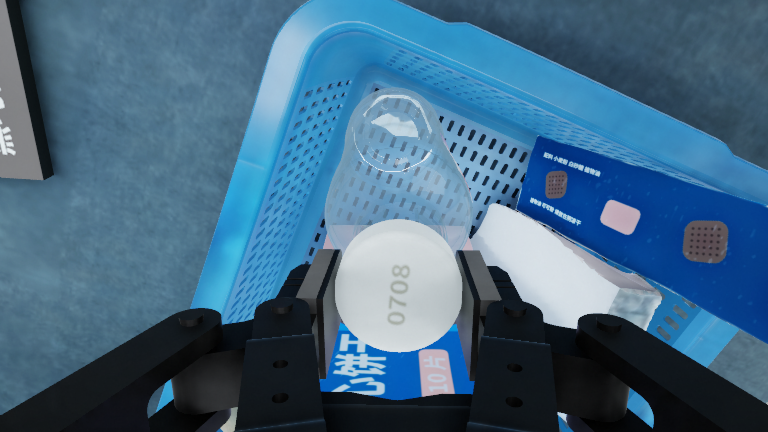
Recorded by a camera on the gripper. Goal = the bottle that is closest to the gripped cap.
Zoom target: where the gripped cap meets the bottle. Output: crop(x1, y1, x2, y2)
crop(330, 180, 510, 360)
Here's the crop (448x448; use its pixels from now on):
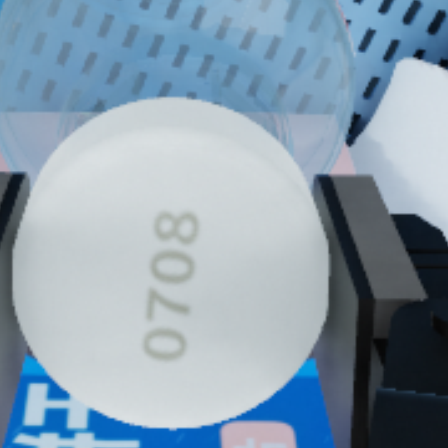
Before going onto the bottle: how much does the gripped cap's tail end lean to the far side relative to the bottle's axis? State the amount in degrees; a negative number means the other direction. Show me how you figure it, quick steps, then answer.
Leading end at (170, 235)
10 mm back along its center line: (170, 265)
If it were straight, that would be at (171, 278)
The difference has a component of 12.7 px to the near side
At about 7.4 px/mm, that's 12.7 / 7.4 = 1.7 mm
Its tail end leans asin(1.7 / 10) = 10° that way, so its leading end points to the far side
So: -10
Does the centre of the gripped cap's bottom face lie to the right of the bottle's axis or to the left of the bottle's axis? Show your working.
Leading end at (170, 235), bottle at (175, 192)
Gap along the axis ≈ 16.1 mm
Pushed straight on, it lands at (168, 175)
Its miss has a component of 6.1 px left
Scale that way ≈ 7.38 px/mm
Offset = 6.1 / 7.38 = 0.8 mm
So: left
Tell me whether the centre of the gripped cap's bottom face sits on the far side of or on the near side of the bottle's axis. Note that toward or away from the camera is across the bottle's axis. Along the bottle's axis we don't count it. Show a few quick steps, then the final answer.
Leading end at (170, 235), bottle at (175, 192)
Gap along the axis ≈ 16.1 mm
Pushed straight on, it lands at (168, 175)
Its miss has a component of 17.8 px to the near side
Scale that way ≈ 6.54 px/mm
Offset = 17.8 / 6.54 = 2.7 mm
So: near side
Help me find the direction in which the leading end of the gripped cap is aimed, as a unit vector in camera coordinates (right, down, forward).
[0.03, -0.24, 0.97]
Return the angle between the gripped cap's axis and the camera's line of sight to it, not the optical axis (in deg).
20°
